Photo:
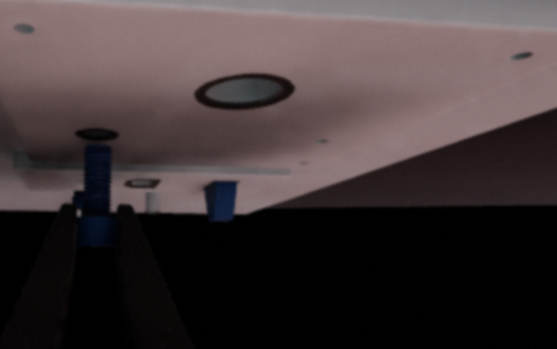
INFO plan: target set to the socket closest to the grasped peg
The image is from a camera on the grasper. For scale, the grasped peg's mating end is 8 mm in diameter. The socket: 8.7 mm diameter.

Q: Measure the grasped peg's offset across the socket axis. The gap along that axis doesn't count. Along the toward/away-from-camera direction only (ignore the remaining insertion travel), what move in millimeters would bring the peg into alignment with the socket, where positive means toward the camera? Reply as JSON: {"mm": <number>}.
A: {"mm": -3}
